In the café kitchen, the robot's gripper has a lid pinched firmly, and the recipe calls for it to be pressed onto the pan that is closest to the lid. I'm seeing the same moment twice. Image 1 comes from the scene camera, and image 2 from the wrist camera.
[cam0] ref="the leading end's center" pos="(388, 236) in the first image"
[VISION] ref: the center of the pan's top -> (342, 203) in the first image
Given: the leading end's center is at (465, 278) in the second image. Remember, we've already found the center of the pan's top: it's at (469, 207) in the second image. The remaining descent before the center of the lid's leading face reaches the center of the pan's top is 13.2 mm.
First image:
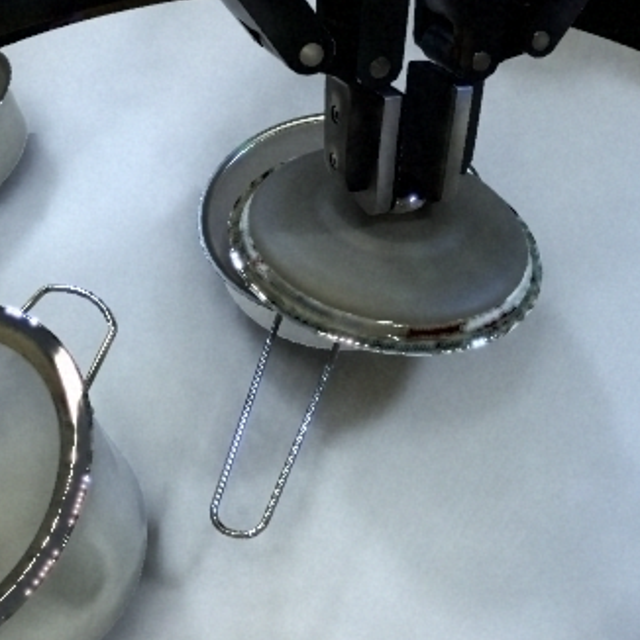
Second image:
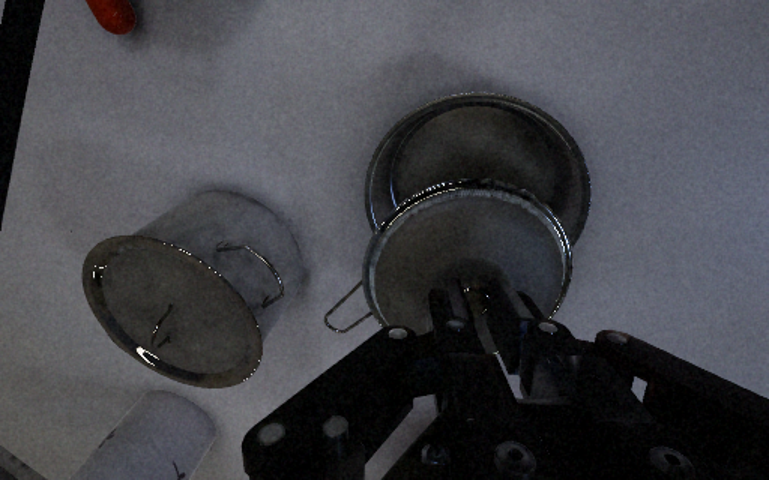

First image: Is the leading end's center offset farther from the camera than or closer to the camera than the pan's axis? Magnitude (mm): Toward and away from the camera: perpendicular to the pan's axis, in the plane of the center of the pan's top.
Closer, 26.5 mm
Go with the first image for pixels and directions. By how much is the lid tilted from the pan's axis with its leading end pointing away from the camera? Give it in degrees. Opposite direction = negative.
-9.8
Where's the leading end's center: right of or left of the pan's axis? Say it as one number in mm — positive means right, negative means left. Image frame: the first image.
14.0
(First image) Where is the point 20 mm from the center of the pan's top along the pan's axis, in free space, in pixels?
(339, 160)
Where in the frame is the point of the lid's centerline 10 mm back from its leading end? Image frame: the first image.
(393, 210)
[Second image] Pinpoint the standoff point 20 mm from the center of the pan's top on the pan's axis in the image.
(467, 228)
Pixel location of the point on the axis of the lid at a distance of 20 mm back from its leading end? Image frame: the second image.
(473, 303)
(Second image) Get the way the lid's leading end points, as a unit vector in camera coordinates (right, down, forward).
[0.02, -0.43, 0.90]
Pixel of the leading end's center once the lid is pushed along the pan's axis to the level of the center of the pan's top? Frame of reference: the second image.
(466, 262)
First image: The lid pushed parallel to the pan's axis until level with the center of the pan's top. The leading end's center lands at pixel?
(387, 263)
